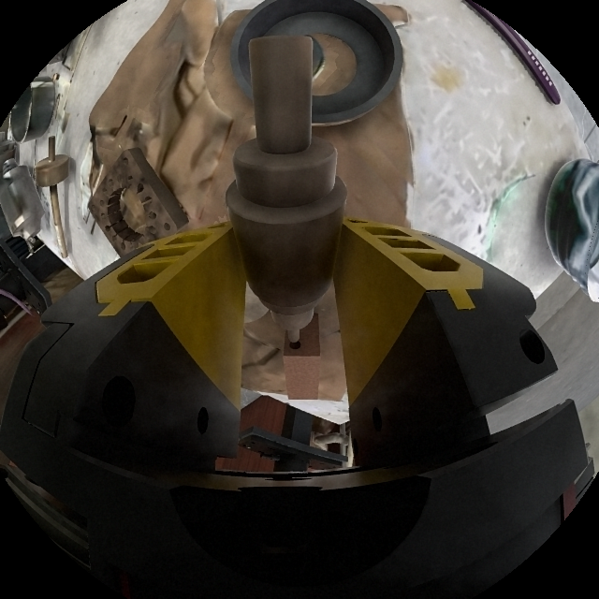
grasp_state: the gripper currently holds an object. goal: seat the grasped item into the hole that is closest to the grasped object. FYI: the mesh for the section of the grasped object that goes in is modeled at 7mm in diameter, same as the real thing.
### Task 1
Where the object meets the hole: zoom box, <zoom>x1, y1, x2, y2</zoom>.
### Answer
<zoom>250, 280, 350, 380</zoom>
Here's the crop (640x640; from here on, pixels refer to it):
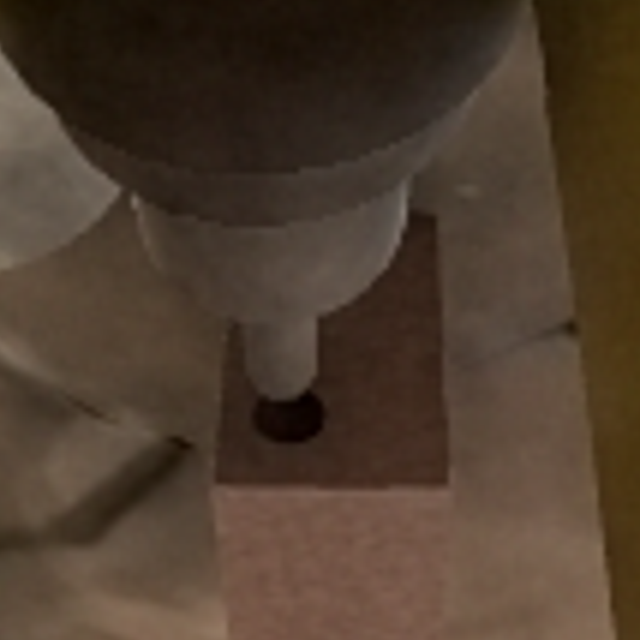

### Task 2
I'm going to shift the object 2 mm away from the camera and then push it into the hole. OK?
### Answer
No. That move goes the wrong way. Swing the object's rear end 20° away from the camera, pivoting on its leading end. Move the object 2 mm toward the camera. Then push it straight in.

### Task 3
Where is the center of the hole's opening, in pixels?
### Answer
(289, 415)

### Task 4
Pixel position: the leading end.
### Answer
(281, 369)

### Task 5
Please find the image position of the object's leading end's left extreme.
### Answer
(246, 371)

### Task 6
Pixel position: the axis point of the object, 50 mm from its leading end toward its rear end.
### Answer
(265, 82)

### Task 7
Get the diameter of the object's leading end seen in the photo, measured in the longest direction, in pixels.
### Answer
69 px

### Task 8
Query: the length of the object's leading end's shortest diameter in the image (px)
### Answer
63 px

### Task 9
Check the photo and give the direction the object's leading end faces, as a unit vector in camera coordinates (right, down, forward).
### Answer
[0.00, 0.55, 0.84]

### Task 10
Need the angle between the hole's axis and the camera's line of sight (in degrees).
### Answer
42°

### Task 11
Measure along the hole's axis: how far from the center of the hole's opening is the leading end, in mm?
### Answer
5 mm

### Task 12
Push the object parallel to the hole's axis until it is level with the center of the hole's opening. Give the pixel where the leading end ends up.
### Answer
(283, 404)
